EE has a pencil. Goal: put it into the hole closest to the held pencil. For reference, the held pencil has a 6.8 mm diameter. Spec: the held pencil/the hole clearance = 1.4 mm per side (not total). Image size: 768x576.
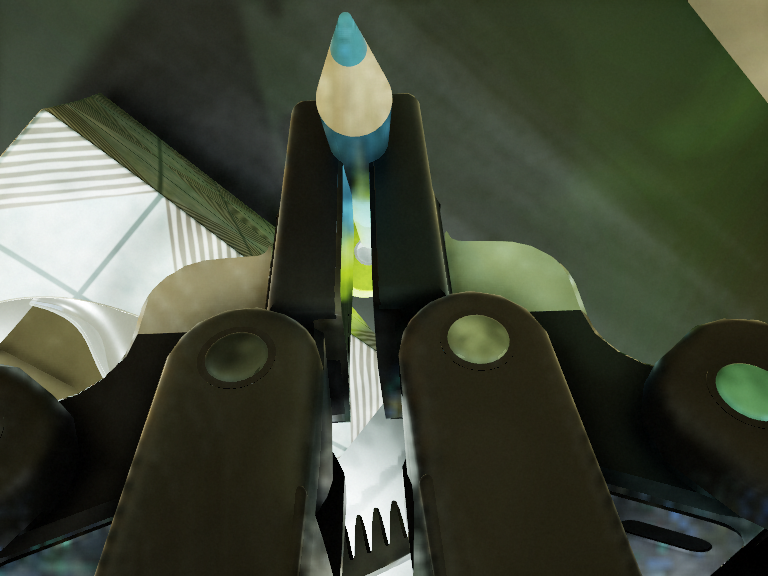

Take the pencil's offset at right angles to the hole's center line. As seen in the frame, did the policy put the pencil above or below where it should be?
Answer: Below
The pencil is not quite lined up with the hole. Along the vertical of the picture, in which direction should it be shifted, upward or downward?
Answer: Upward
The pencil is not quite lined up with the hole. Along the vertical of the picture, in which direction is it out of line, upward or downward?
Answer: Downward
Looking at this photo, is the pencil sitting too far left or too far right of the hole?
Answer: It's sitting too far left.
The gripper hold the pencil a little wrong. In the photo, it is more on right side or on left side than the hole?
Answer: Left side
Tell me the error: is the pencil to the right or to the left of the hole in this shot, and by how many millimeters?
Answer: To the left, 2.4 millimeters
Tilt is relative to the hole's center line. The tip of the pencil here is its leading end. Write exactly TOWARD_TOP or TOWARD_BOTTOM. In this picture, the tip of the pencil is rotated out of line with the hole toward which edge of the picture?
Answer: TOWARD_TOP
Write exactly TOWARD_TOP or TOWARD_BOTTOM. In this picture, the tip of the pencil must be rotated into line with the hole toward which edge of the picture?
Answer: TOWARD_BOTTOM
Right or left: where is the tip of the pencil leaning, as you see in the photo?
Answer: right
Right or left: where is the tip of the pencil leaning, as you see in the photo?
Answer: right
